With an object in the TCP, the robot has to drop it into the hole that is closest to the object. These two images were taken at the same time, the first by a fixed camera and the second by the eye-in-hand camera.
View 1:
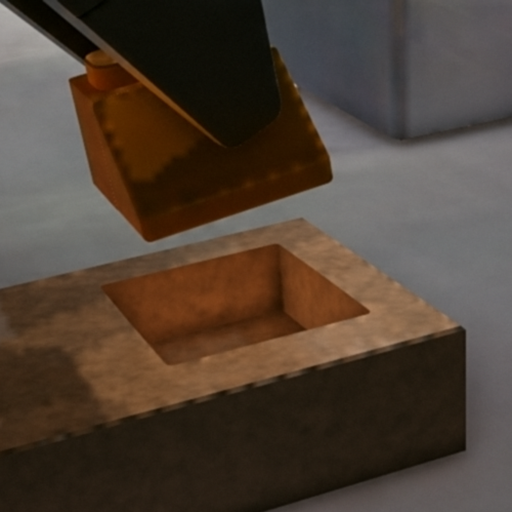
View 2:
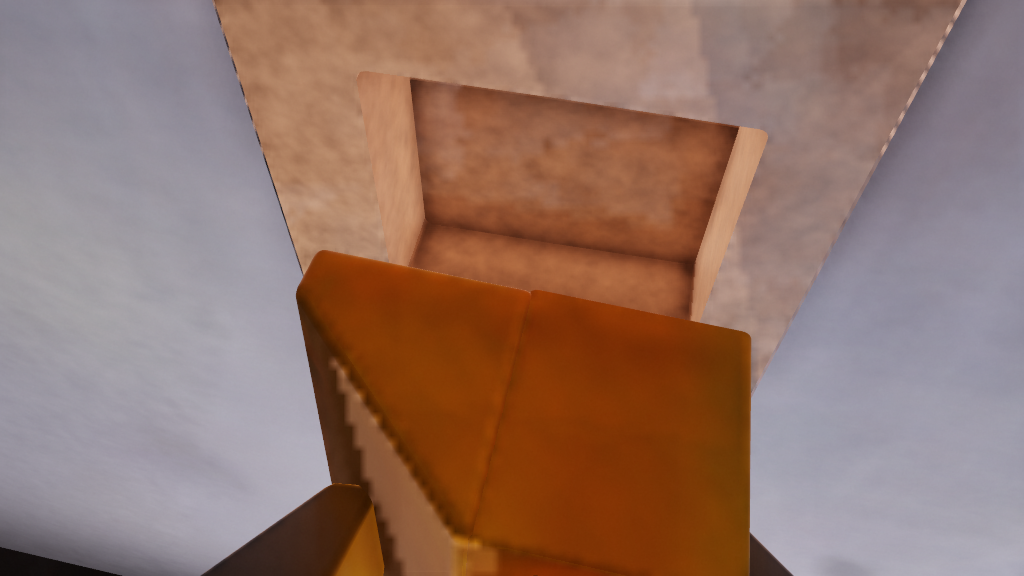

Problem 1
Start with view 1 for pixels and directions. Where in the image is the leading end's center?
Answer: (207, 182)
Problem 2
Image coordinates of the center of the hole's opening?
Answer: (228, 298)
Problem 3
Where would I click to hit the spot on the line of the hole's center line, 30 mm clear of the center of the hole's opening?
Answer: (214, 132)
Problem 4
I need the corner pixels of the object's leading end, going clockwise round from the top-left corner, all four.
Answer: (91, 183), (258, 129), (335, 182), (146, 245)
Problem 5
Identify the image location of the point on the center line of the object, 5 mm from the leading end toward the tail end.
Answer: (201, 155)
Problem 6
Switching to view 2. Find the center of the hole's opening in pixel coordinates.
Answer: (546, 235)
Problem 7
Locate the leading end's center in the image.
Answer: (513, 410)
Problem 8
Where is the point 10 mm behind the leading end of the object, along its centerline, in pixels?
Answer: (487, 516)
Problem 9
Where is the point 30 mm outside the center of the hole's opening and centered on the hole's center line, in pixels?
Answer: (484, 511)
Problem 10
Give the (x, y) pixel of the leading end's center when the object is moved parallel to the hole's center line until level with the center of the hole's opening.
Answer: (554, 224)
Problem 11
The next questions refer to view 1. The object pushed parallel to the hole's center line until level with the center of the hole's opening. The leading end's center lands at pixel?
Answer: (217, 299)
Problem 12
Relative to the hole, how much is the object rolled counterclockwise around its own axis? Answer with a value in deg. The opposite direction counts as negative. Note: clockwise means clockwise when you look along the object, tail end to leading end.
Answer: -2.2
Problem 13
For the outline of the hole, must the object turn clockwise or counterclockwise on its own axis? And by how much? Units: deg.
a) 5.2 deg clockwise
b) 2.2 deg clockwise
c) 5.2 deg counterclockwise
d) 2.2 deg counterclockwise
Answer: d
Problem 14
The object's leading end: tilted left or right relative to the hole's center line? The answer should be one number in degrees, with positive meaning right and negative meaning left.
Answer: 5.9
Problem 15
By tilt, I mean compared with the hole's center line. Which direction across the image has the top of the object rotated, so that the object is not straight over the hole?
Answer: Left
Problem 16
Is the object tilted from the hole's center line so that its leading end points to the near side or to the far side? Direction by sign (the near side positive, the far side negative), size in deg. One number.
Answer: -2.8
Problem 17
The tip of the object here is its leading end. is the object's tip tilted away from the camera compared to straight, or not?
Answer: yes
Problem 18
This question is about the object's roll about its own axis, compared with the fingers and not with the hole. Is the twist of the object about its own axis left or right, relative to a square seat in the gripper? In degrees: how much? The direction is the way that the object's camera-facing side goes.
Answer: left, 3.3 deg
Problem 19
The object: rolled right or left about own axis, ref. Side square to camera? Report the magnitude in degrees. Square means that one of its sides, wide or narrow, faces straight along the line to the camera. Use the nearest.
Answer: right, 16.2 deg
